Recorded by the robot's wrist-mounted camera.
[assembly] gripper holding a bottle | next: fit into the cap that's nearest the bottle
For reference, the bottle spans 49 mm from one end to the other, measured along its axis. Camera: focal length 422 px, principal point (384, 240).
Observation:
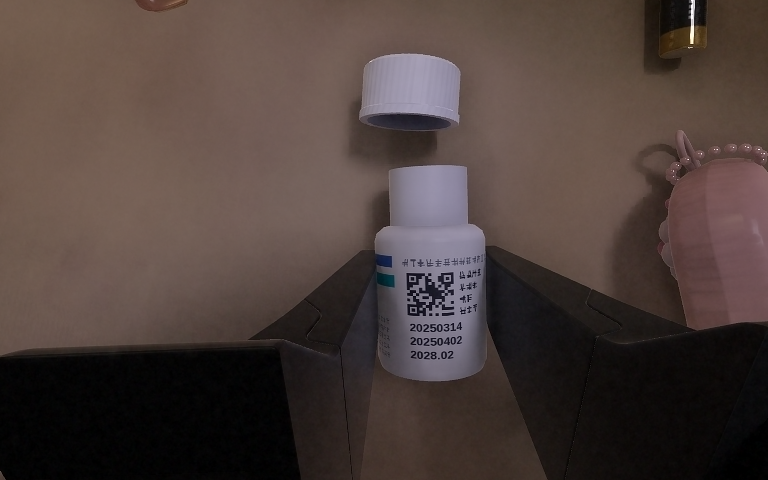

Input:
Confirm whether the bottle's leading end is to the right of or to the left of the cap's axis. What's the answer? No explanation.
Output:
Right

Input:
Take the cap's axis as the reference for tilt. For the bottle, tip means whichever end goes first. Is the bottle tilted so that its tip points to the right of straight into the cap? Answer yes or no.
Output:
no

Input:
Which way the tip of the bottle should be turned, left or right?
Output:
It should be turned to the right.

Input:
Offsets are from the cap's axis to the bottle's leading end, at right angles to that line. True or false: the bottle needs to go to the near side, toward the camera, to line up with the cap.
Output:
False

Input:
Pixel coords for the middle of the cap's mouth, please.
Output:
(408, 122)

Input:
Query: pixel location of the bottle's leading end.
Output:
(427, 169)

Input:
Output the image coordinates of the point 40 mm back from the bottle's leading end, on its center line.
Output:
(431, 330)

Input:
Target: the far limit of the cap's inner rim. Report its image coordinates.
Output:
(409, 129)

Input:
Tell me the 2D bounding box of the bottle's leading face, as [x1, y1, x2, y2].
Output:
[388, 165, 466, 173]

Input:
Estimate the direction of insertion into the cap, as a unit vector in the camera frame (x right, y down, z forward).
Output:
[0.06, -0.99, -0.10]

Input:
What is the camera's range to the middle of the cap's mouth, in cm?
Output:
11.0 cm

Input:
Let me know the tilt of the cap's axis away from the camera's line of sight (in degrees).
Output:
80.0°

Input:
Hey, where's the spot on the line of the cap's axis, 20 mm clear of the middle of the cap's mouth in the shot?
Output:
(403, 202)

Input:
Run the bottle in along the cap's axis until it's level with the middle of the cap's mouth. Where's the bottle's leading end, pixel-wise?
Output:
(430, 121)

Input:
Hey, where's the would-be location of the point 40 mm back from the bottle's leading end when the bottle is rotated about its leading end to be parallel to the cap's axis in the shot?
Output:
(416, 328)
